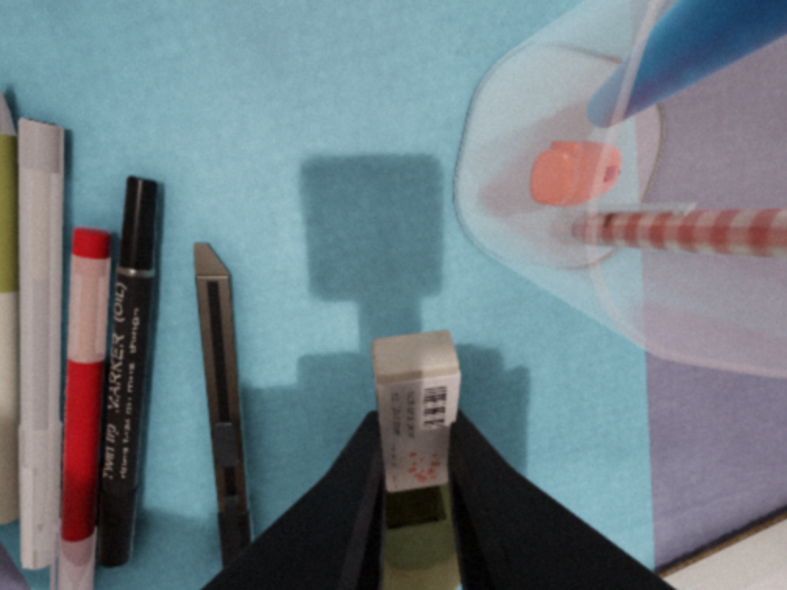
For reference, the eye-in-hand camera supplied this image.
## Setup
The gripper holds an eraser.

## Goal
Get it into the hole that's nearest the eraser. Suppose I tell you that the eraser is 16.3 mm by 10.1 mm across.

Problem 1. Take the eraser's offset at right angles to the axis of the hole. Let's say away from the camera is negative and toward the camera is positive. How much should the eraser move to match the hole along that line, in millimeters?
-2.8 mm

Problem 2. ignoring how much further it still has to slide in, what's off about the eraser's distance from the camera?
it's too close

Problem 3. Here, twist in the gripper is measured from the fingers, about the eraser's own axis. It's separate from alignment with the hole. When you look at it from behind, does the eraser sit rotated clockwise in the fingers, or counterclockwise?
counterclockwise

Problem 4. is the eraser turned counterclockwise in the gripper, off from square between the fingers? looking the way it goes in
yes

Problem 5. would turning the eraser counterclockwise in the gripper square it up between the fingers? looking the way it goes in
no

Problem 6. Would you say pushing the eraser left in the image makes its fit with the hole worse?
No

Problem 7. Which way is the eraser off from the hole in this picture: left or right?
right

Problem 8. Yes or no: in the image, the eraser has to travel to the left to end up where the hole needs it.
Yes
